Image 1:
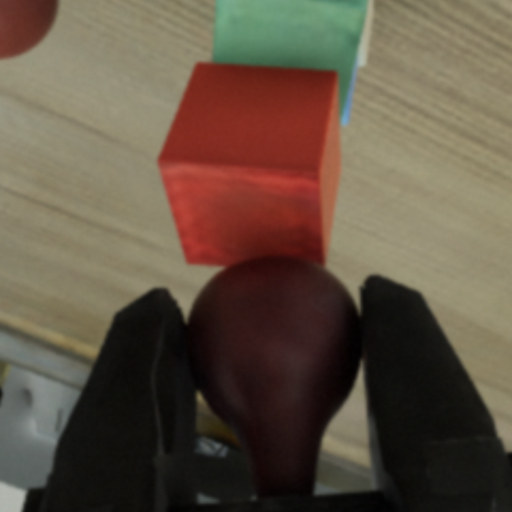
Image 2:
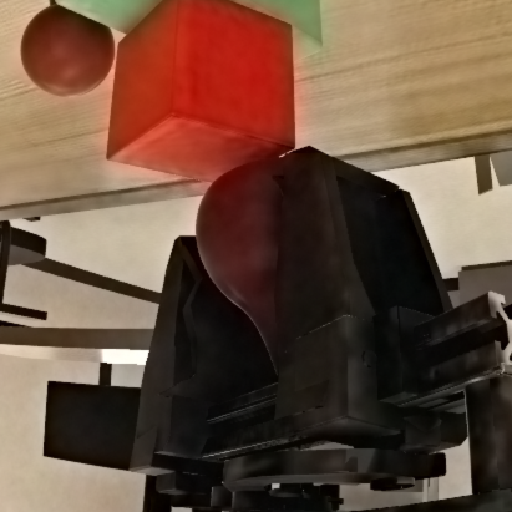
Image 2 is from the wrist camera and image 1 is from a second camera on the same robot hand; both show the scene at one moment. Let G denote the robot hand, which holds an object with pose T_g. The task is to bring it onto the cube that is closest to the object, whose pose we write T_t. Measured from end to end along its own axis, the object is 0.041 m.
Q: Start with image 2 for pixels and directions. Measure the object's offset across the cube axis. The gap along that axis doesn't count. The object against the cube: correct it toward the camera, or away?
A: toward the camera
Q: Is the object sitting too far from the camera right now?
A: Yes
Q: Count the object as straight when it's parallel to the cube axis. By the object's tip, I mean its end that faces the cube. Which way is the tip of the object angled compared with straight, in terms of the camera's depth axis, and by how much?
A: Away from the camera, 10°
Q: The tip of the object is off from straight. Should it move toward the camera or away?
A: toward
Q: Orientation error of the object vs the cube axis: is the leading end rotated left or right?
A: Left
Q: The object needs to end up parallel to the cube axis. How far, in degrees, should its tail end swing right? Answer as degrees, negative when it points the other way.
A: -9
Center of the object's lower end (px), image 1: [271, 299]
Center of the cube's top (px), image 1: [244, 223]
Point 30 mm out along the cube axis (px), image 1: [207, 362]
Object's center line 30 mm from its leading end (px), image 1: [282, 450]
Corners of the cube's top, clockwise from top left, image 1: [155, 160], [319, 172], [325, 279], [181, 266]
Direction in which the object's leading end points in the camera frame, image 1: [-0.05, -0.69, 0.72]
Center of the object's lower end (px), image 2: [270, 191]
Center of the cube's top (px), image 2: [198, 156]
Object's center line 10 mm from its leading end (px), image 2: [278, 235]
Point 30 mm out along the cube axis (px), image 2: [191, 300]
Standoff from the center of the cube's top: 6 mm
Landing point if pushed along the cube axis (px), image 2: [270, 164]
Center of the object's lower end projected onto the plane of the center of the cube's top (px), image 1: [276, 274]
